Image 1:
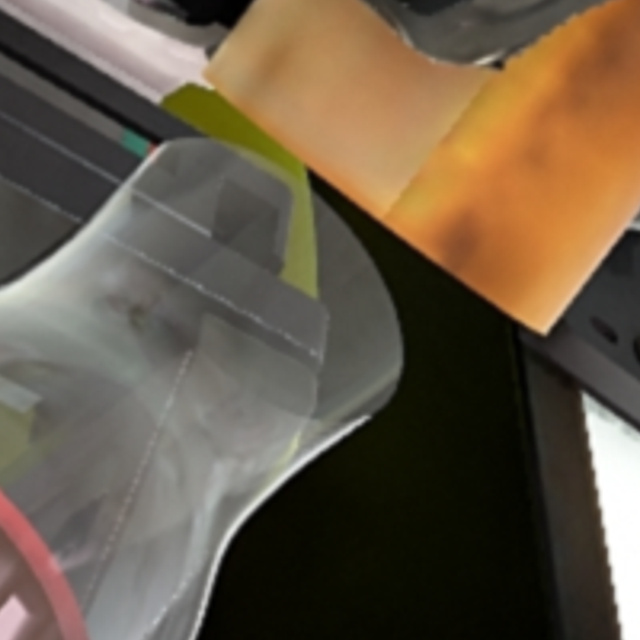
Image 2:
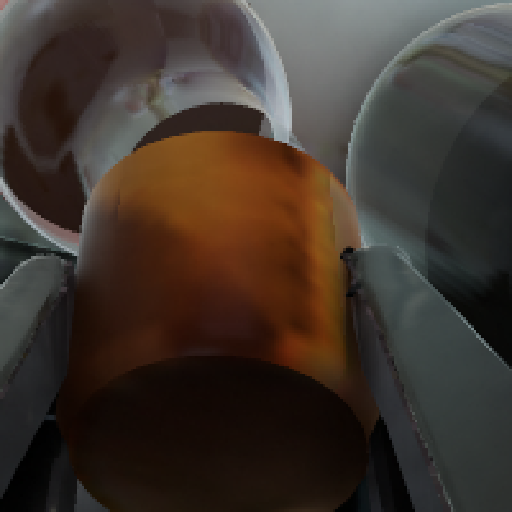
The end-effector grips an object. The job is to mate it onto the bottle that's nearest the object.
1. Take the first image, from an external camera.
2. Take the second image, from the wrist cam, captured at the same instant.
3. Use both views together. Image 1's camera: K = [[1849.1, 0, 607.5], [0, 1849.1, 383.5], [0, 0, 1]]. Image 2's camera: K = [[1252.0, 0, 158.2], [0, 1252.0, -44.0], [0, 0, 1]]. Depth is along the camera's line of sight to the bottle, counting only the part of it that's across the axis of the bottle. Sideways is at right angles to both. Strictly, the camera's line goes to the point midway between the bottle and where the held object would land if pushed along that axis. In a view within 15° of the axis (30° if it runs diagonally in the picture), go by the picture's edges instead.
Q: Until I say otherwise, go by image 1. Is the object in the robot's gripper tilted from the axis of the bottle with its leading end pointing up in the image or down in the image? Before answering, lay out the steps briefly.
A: Leading end at (376, 205)
10 mm back along its center line: (456, 99)
If it were straight, that would be at (466, 127)
The difference has a component of 28.2 px up in the image
At about 13.71 px/mm, that's 28.2 / 13.71 = 2.1 mm
Its tail end leans asin(2.1 / 10) = 12° that way, so its leading end points down in the image
Answer: Down
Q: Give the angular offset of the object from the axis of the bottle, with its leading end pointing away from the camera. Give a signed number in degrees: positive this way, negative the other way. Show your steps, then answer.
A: If it were straight, the object would be seen about 60° from end-on
It's seen about 87° from end-on
Its tail end leans 87 - 60 = 27° away from the camera, so its leading end points toward the camera
Answer: -27
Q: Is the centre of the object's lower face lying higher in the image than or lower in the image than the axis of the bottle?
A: Lower
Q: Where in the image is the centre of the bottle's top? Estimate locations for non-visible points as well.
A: (273, 276)
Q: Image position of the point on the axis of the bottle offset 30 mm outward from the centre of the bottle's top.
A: (545, 40)
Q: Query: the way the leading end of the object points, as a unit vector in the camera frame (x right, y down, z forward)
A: [-0.61, 0.79, 0.05]
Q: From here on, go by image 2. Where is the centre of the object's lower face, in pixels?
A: (219, 237)
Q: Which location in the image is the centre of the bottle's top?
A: (216, 206)
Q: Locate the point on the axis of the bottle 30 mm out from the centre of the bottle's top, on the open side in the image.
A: (291, 296)
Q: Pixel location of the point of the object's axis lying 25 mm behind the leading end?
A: (218, 422)
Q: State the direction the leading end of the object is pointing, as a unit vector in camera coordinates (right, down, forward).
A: [0.05, -0.54, 0.84]
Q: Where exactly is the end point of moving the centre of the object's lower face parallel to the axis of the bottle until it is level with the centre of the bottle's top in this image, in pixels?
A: (199, 210)
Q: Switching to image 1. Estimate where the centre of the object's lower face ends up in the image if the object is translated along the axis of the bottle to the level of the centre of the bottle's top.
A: (293, 277)
